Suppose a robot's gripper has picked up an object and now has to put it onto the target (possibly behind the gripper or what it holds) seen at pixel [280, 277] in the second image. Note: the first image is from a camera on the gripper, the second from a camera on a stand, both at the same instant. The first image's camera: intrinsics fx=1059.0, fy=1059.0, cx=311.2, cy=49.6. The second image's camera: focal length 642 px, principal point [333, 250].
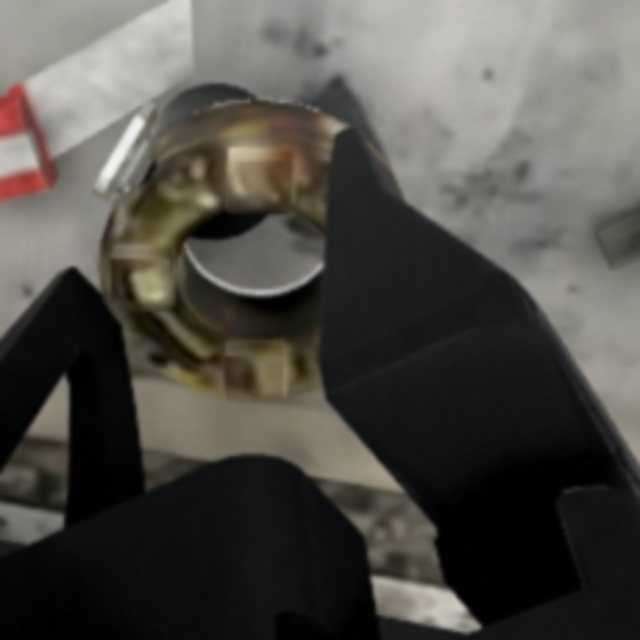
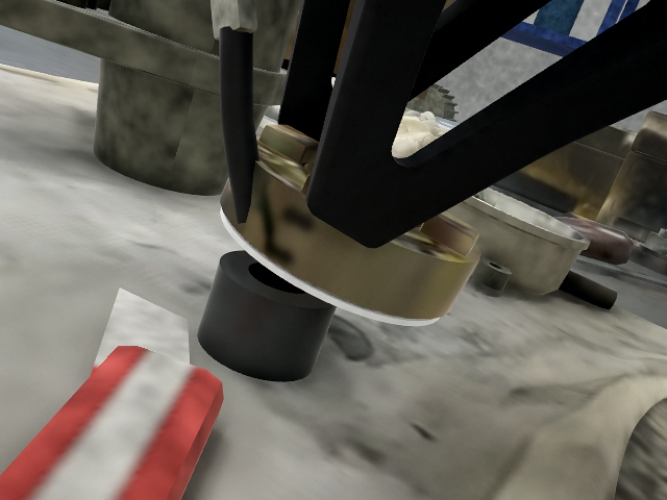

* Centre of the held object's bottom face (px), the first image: [259, 226]
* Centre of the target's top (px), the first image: [211, 177]
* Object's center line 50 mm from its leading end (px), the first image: [251, 421]
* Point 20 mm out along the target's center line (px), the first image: [204, 225]
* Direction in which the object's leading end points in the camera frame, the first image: [-0.02, -0.39, 0.92]
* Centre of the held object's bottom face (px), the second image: [334, 254]
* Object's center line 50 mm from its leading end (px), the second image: [445, 33]
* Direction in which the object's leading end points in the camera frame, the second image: [-0.43, 0.85, 0.31]
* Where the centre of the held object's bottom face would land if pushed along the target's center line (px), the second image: [324, 281]
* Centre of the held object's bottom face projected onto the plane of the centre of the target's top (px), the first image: [260, 211]
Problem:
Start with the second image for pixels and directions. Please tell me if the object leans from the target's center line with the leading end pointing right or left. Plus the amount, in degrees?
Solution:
Left, 6 degrees
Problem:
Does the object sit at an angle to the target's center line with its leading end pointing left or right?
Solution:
Left
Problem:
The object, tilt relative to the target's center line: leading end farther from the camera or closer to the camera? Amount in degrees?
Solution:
Farther, 2 degrees
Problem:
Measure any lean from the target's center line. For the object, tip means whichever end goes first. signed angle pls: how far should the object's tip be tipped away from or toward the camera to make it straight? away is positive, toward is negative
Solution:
-2°
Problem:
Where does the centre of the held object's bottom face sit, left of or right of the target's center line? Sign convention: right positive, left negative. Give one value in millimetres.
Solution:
9
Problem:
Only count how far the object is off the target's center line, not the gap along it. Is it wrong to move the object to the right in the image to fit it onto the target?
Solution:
Yes
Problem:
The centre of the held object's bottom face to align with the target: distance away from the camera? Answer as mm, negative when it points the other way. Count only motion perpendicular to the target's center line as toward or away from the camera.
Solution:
-7
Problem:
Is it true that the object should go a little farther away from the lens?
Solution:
No
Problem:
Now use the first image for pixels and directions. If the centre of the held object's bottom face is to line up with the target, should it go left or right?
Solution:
Left
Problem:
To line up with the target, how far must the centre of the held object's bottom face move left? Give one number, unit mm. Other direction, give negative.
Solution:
10
